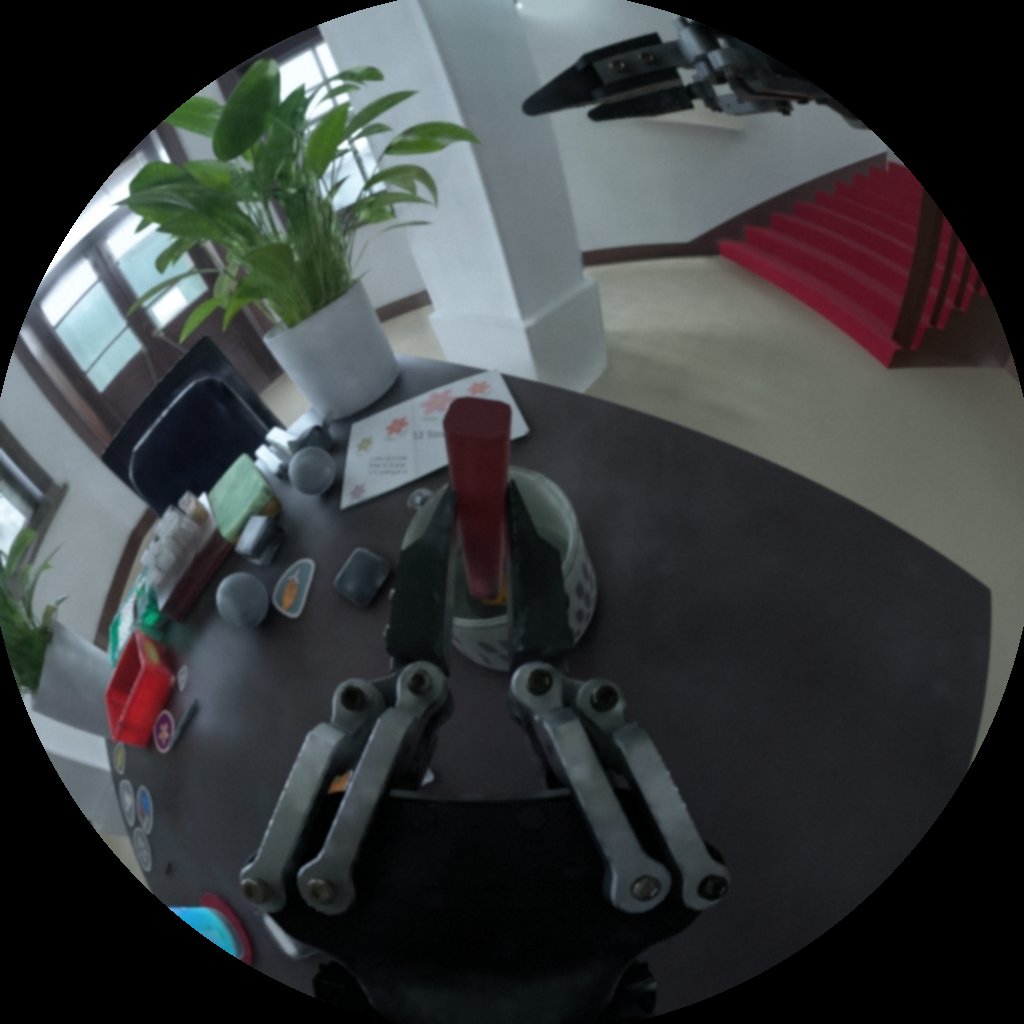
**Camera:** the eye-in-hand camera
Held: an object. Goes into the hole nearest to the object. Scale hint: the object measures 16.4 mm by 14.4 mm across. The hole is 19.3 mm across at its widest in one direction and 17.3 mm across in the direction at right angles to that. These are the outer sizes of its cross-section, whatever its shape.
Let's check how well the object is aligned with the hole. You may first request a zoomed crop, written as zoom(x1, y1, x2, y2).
zoom(410, 500, 560, 650)
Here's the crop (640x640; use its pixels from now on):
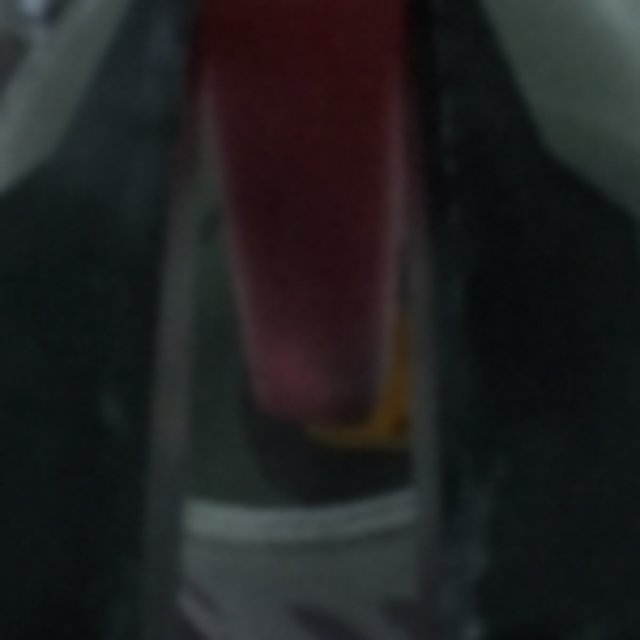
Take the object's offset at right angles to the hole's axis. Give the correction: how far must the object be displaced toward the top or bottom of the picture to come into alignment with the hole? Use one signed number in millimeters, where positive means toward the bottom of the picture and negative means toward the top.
-7 mm
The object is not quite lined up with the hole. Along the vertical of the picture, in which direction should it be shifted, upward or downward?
Upward
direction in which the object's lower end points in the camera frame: [-0.05, 0.53, 0.85]
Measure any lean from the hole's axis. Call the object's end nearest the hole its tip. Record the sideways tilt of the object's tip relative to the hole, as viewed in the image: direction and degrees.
Left, 16°
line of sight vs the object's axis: 20°
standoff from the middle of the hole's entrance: 1.8 cm
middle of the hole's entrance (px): (387, 375)
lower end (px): (323, 370)
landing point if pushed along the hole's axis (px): (362, 422)
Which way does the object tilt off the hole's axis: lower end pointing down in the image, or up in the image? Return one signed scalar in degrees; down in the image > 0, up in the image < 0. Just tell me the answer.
-4
